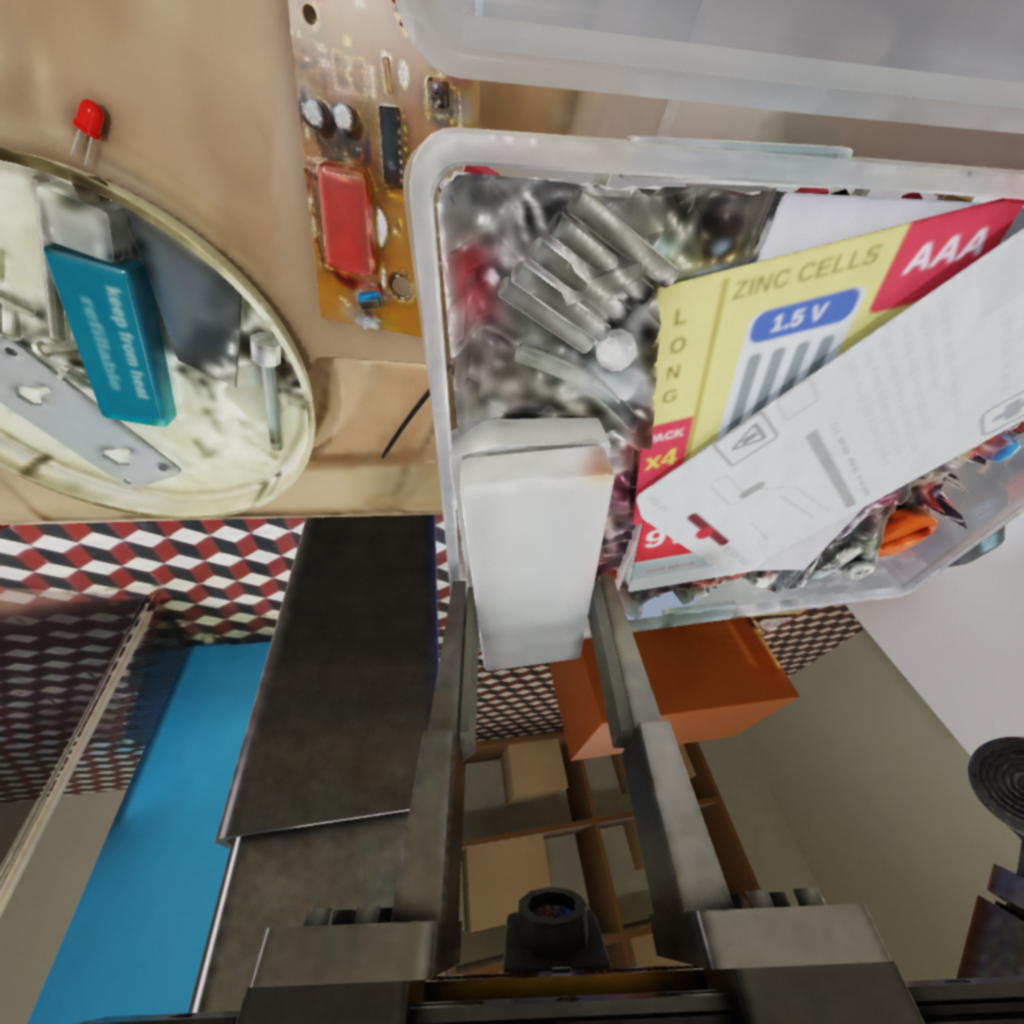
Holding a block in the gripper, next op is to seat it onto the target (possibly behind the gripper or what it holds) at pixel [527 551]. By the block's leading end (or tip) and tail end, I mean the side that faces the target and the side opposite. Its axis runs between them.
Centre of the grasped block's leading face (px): (531, 566)
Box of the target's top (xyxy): [446, 436, 615, 625]
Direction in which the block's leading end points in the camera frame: [-0.13, -0.66, 0.74]
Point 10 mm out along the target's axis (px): (533, 576)
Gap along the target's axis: 6.2 mm
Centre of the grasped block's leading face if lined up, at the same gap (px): (531, 566)
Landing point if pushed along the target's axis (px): (527, 551)
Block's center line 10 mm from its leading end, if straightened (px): (537, 594)

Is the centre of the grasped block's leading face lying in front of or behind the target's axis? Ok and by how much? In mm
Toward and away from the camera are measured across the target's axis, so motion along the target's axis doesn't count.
0.0 mm

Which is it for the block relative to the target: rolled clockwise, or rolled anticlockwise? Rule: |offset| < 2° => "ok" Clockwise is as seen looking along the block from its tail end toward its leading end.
ok

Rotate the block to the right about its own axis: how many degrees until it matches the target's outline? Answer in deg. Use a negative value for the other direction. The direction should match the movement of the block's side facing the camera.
1

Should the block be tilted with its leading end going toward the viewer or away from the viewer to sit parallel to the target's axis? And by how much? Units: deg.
Toward, 4°

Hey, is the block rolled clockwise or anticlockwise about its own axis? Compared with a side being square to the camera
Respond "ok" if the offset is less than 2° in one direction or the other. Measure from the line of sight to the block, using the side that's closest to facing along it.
Clockwise
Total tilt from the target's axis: 4°
